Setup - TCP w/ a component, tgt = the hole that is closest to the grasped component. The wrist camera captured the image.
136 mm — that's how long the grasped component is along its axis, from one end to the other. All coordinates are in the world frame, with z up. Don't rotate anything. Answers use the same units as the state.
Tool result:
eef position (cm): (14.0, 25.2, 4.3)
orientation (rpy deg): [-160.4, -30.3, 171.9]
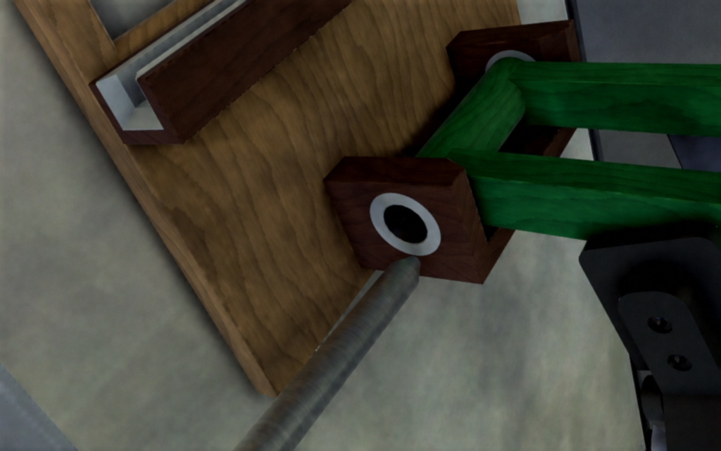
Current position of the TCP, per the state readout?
(14.0, 25.2, 4.3)
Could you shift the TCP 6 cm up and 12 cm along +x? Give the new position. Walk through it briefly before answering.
Now at (14.0, 25.2, 4.3)
Move by (12.0, 0.0, 6.0)
x: 14.0 + 12.0 = 26.0
y: 25.2 + 0.0 = 25.2
z: 4.3 + 6.0 = 10.3
=> (26.0, 25.2, 10.3)
